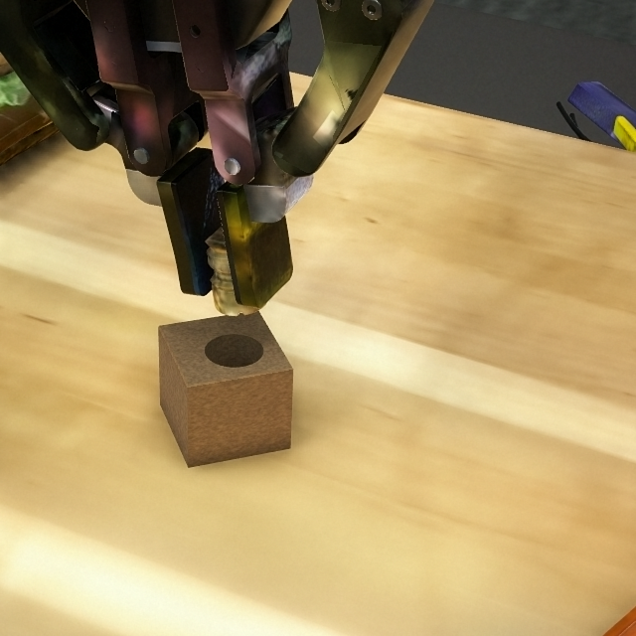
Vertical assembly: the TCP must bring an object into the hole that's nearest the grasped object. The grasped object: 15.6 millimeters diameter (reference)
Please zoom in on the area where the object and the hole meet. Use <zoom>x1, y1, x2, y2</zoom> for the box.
<zoom>160, 260, 290, 390</zoom>
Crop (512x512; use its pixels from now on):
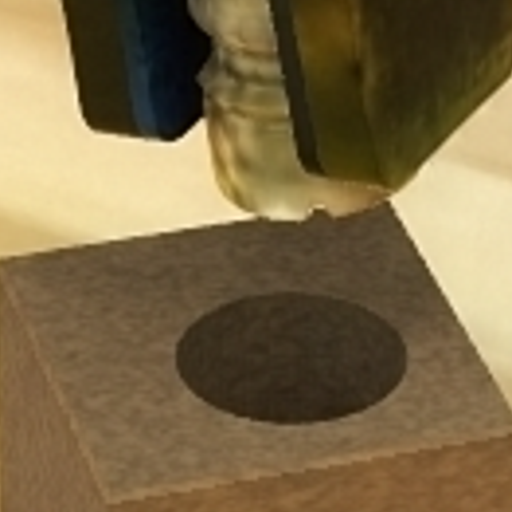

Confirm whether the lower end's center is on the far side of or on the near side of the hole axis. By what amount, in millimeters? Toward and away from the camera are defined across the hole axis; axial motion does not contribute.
Far side, 4.6 mm

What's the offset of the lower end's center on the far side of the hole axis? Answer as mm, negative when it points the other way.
4.6

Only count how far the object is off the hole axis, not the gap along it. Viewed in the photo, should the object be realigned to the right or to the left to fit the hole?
Left

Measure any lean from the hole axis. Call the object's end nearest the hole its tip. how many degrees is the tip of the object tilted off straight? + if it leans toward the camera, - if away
+3°

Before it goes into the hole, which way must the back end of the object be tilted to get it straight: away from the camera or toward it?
The back end must be tilted 3° toward the camera.

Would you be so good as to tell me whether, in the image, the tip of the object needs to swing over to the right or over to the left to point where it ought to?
It needs to swing 9° over to the left.
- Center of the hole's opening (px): (291, 357)
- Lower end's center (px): (324, 176)
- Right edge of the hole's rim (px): (408, 358)
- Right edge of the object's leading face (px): (430, 163)
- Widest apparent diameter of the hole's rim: 232 px
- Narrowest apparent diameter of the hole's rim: 131 px
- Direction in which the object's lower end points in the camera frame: [0.12, 0.86, 0.50]
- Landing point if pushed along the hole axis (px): (322, 322)
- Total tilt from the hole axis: 9°
